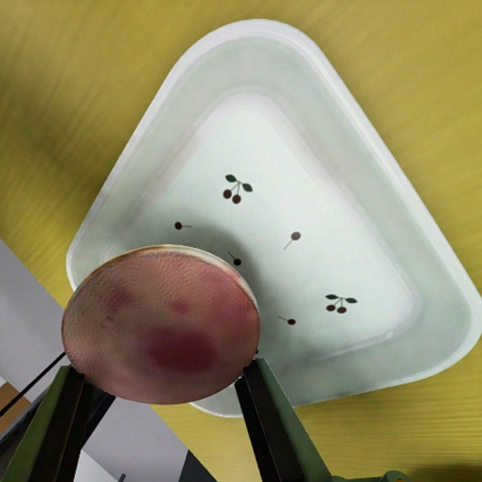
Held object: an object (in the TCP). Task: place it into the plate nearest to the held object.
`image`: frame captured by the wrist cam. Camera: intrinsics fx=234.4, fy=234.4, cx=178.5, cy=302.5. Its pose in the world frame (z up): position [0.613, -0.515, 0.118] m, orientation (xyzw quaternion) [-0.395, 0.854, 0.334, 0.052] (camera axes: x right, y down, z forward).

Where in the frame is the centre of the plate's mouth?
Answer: (218, 306)
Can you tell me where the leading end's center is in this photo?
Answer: (166, 339)
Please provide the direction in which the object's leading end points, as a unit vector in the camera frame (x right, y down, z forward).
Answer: [-0.07, -0.53, 0.85]
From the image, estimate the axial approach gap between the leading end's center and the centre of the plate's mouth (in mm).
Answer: 25 mm
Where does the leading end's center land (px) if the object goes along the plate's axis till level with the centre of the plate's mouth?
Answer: (184, 309)
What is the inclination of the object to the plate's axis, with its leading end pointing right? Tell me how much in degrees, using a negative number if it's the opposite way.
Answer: -22
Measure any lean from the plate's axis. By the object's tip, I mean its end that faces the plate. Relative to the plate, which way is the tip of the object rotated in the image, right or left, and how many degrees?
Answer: Left, 22 degrees
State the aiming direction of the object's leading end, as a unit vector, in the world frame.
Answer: [0.27, 0.32, -0.91]
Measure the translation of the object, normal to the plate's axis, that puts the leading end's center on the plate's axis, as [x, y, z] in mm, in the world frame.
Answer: [-8.5, -17.2, 0.0]
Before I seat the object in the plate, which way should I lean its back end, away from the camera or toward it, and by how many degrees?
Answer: Away from the camera, by 11 degrees.
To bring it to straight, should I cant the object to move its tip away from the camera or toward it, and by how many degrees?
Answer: Tip toward the camera, 11°
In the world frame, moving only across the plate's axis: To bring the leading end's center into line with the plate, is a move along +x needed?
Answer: no
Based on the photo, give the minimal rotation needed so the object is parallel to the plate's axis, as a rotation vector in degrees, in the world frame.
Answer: [-19, 16, 0]
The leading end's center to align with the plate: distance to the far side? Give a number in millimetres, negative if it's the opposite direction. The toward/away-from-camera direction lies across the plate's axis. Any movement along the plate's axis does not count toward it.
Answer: -12
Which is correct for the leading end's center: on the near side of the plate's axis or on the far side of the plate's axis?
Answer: far side
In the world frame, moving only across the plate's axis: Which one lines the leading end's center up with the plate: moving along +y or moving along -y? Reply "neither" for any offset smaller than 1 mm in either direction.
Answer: -y
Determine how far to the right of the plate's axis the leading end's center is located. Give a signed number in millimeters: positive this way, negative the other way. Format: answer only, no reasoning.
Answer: -15
